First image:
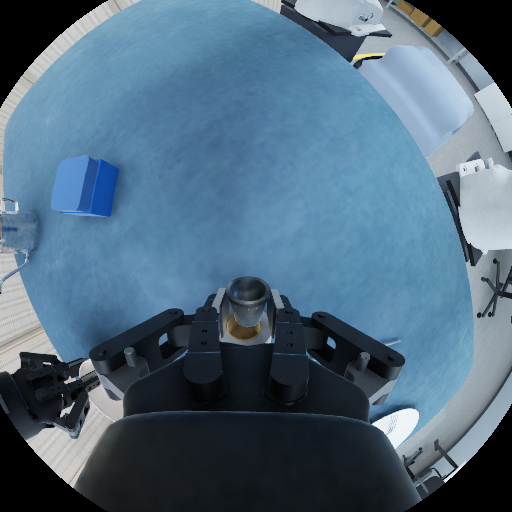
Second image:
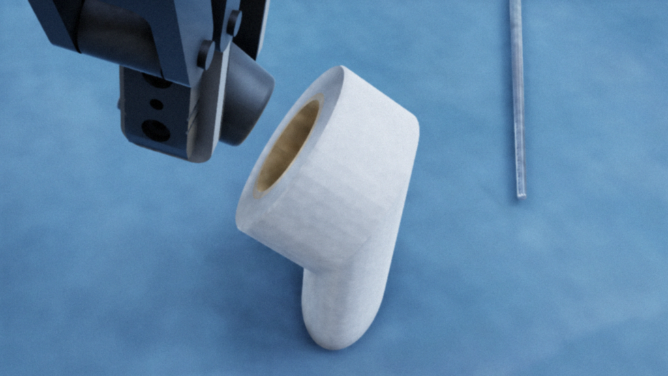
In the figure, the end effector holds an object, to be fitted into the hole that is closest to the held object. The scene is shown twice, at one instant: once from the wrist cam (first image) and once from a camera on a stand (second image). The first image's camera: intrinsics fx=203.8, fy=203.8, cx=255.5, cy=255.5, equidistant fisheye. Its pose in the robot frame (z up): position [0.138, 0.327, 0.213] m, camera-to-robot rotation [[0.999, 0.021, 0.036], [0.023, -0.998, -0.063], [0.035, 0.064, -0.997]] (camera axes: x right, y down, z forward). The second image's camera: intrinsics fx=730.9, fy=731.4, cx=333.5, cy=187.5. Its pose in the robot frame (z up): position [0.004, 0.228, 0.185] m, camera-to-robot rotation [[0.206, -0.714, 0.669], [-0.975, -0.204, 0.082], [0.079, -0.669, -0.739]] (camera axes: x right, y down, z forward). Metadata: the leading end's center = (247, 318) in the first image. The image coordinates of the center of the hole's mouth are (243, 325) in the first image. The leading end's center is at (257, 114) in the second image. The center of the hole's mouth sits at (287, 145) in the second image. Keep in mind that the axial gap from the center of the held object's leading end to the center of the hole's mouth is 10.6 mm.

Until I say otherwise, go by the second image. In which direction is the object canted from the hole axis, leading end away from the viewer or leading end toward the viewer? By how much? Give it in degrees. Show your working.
If it were straight, the object would be seen about 81° from end-on
It's seen about 83° from end-on
Its back end leans 83 - 81 = 2° away from the viewer, so its leading end points toward the viewer
Final answer: 2° toward
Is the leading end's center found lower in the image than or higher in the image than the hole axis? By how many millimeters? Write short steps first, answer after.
Leading end at (257, 114), hole at (287, 145)
Gap along the axis ≈ 10.6 mm
Pushed straight in, it lands at (290, 136)
Its miss has a component of 9.8 px toward the top of the picture
Scale that way ≈ 3.85 px/mm
Offset = 9.8 / 3.85 = 2.5 mm
Final answer: 2.5 mm higher
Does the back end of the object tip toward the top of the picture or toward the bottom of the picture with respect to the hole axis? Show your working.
Leading end at (257, 114)
10 mm back along its center line: (222, 94)
If it were straight, that would be at (224, 92)
The difference has a component of 1.9 px toward the bottom of the picture
At about 3.95 px/mm, that's 1.9 / 3.95 = 0.5 mm
Its back end leans asin(0.5 / 10) = 3° that way, so its leading end points toward the top of the picture
Final answer: Down
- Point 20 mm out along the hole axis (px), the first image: (243, 310)
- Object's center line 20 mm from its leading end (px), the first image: (248, 300)
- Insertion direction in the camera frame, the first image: [-0.04, 0.83, 0.55]
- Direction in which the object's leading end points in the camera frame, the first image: [-0.03, 0.87, 0.50]
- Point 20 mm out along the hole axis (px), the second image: (221, 103)
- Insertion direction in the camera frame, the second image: [0.80, 0.51, 0.30]
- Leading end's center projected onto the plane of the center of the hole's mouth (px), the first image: (247, 326)
